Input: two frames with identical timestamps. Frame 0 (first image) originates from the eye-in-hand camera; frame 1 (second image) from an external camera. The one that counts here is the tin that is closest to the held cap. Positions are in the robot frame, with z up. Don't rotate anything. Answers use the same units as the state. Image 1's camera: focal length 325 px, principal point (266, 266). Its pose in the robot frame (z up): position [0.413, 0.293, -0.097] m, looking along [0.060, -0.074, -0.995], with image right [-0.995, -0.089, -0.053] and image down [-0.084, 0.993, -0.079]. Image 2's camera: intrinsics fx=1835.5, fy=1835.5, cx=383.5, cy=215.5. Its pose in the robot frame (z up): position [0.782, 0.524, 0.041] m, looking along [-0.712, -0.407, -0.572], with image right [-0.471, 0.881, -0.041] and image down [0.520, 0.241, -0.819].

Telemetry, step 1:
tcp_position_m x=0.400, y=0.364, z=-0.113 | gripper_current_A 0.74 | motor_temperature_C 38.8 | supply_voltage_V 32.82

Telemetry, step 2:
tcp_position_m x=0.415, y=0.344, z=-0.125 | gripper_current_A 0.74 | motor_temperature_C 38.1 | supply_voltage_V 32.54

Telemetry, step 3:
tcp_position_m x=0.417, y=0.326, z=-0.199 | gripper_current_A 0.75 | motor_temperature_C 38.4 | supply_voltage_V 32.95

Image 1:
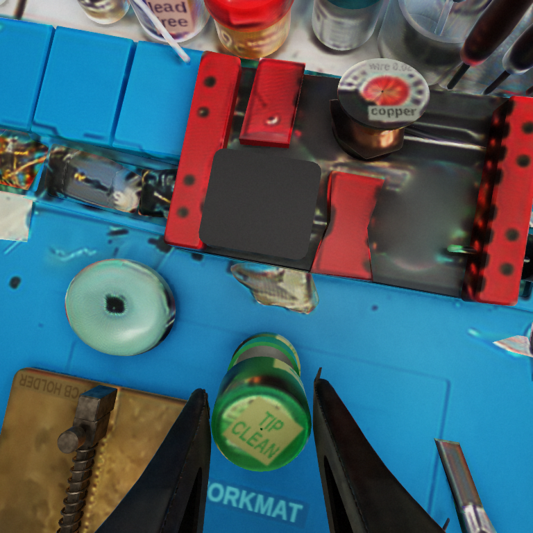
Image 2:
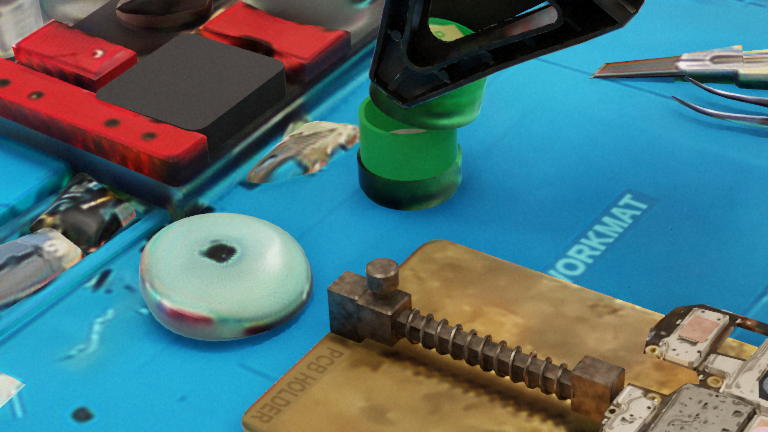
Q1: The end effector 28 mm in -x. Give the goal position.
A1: x=0.389, y=0.326, z=-0.199
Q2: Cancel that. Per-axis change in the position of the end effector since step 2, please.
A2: x=0.002, y=-0.018, z=-0.074
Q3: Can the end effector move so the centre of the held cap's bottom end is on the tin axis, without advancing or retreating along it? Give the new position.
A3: x=0.417, y=0.321, z=-0.199
